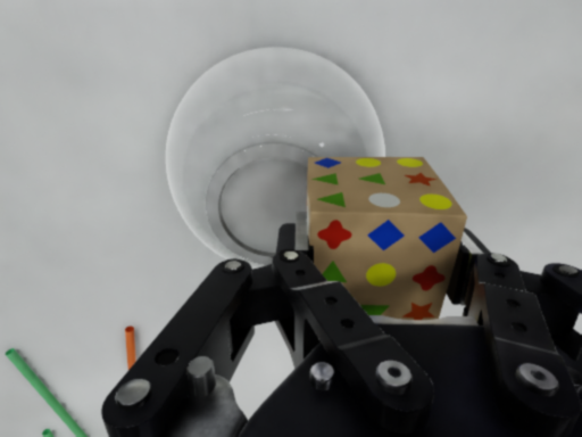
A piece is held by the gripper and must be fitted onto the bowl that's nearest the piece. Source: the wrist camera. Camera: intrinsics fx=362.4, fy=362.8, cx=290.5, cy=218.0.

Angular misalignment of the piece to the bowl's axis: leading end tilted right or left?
Right
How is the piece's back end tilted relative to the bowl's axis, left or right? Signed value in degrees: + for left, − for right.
+3
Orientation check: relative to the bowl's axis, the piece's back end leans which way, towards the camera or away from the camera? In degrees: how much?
0°
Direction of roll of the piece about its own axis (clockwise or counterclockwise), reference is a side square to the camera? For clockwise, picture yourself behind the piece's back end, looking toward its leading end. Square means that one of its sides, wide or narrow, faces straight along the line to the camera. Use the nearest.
Clockwise
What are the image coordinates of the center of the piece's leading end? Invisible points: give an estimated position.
(360, 206)
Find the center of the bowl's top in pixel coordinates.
(274, 210)
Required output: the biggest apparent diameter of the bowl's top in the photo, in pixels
138
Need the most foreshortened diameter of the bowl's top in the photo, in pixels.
120
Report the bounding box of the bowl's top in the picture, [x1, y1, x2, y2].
[205, 145, 343, 265]
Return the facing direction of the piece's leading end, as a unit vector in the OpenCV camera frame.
[0.03, -0.50, 0.87]
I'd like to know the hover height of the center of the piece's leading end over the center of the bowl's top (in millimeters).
9.6
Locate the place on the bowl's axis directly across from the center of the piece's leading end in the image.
(274, 219)
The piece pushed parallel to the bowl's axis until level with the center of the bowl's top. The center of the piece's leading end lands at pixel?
(356, 198)
